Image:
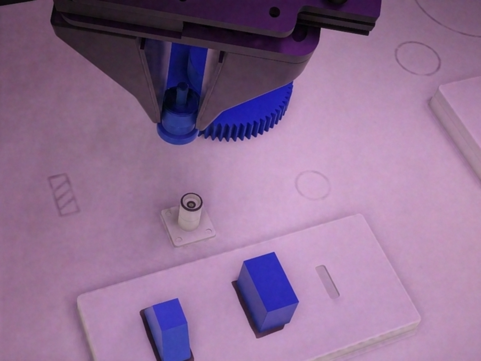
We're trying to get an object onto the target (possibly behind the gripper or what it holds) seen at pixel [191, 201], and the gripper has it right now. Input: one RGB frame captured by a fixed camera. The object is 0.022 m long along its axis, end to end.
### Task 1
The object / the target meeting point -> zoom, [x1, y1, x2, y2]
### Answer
[100, 60, 270, 230]
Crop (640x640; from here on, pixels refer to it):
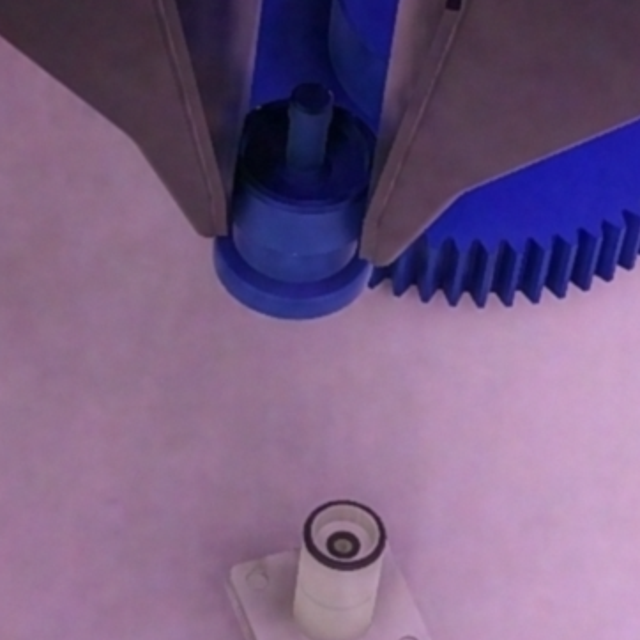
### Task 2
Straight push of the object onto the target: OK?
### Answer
No. Move the object 9 mm to the right and 7 mm nearer to the camera. Then guide it straight on.
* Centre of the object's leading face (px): (292, 260)
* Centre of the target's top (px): (345, 532)
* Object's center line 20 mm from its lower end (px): (309, 114)
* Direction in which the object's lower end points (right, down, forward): [-0.14, 0.58, 0.80]
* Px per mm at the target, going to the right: 10.0
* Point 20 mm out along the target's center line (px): (363, 415)
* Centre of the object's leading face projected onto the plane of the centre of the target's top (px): (268, 468)
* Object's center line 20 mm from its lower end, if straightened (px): (309, 114)
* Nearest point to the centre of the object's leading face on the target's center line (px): (377, 329)
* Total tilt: 0 degrees
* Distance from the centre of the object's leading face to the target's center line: 11 mm
